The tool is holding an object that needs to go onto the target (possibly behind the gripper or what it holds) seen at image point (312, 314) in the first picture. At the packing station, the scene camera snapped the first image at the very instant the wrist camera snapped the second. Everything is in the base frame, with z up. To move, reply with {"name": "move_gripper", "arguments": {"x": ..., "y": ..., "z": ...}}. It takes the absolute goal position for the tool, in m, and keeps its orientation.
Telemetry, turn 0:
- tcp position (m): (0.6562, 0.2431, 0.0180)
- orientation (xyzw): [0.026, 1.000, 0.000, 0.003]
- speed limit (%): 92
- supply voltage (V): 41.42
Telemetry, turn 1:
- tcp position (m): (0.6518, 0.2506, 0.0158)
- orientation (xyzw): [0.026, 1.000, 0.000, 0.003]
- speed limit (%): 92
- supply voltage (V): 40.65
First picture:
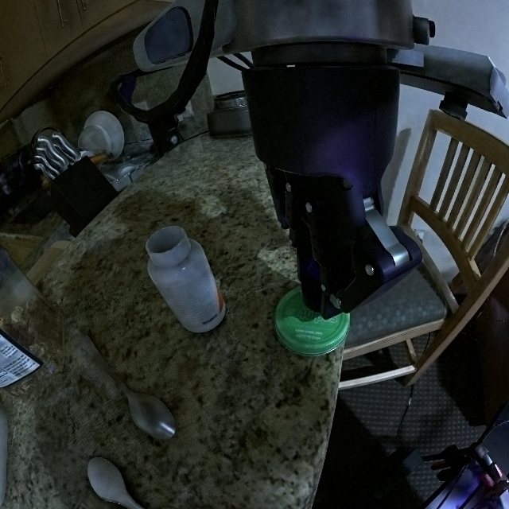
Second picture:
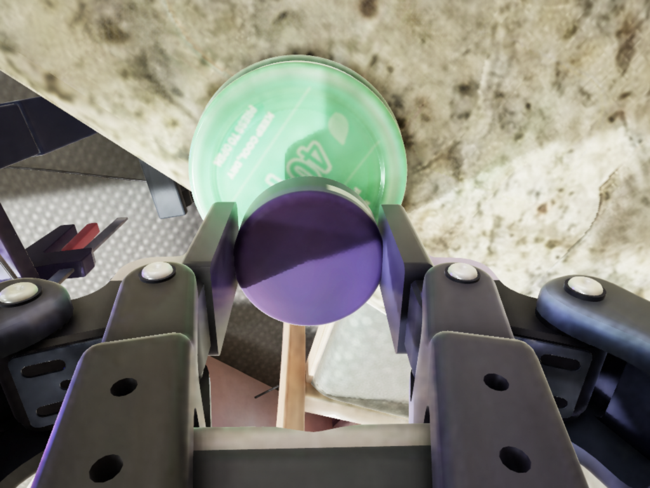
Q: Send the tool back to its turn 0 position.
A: {"name": "move_gripper", "arguments": {"x": 0.6562, "y": 0.2431, "z": 0.0180}}
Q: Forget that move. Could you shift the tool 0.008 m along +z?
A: {"name": "move_gripper", "arguments": {"x": 0.6518, "y": 0.2506, "z": 0.0238}}
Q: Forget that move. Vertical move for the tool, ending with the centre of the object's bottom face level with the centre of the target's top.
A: {"name": "move_gripper", "arguments": {"x": 0.6518, "y": 0.2506, "z": -0.0032}}
